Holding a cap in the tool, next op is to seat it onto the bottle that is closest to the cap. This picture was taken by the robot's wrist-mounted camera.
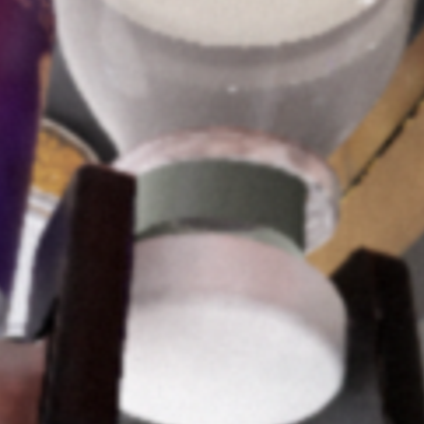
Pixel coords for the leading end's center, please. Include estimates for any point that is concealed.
(210,312)

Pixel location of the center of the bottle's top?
(222,219)

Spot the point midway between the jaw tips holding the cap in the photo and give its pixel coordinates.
(220,241)

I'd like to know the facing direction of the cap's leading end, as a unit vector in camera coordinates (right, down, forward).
[0.12, -0.81, 0.58]

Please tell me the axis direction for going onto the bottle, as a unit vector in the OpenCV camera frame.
[0.09, -0.88, 0.46]

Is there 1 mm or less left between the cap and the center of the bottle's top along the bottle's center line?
No

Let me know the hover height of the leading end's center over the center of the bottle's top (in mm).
19 mm

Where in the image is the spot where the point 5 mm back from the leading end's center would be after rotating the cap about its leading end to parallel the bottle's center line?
(208,347)

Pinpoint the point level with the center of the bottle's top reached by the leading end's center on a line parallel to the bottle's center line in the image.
(218,184)

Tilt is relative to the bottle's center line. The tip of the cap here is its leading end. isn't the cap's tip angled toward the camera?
no

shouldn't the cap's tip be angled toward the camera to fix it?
yes

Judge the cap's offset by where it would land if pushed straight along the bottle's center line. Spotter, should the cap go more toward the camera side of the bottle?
No
